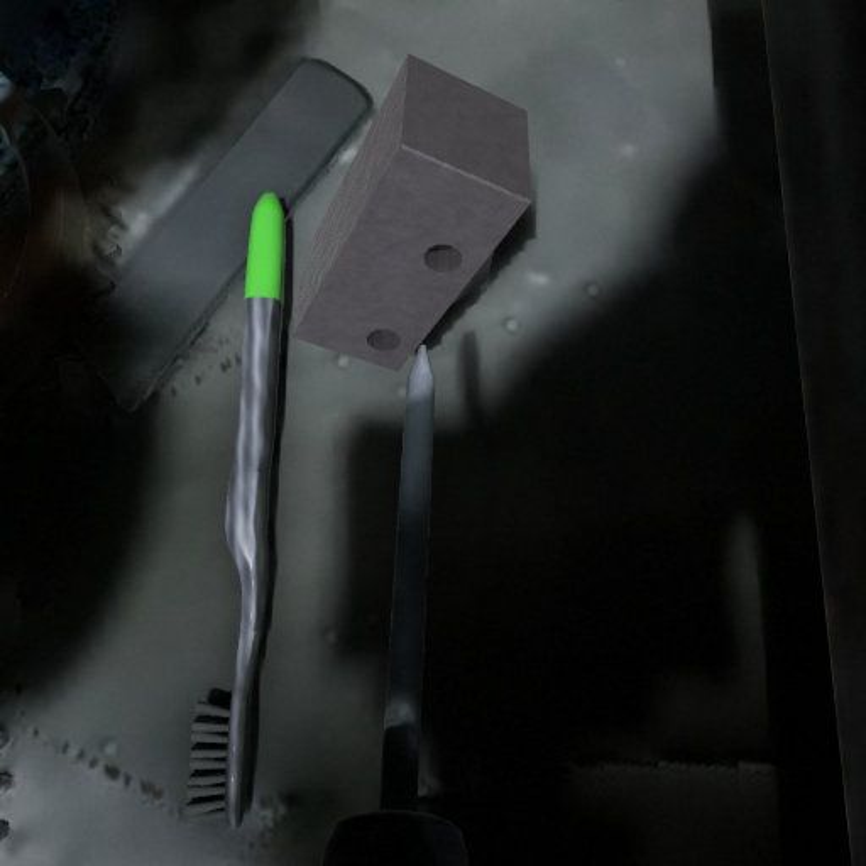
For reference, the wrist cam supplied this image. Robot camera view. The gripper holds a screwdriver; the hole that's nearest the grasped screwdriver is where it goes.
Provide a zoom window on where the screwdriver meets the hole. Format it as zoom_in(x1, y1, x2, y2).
zoom_in(140, 120, 520, 500)
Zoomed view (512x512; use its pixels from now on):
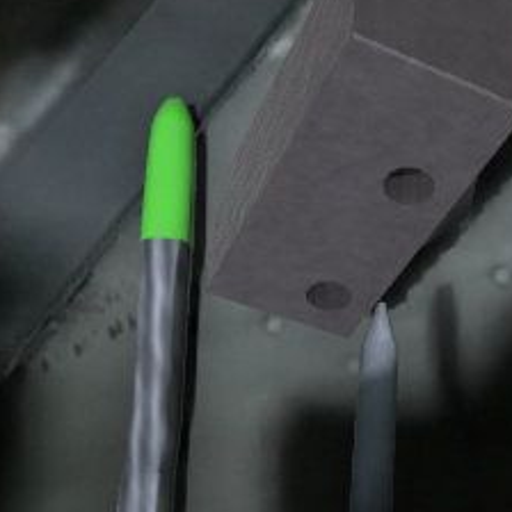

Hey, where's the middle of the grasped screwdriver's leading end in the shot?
(381, 304)

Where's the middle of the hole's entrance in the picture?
(408, 186)

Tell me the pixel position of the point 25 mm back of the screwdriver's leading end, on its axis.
(374, 459)

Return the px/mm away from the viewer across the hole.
4.7

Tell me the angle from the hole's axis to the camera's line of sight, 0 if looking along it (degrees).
45 deg

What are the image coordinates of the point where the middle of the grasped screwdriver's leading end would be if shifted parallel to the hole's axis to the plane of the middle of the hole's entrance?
(388, 164)

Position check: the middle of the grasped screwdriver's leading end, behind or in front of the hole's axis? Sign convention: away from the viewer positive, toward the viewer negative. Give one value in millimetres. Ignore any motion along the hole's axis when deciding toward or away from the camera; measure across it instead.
-4.4
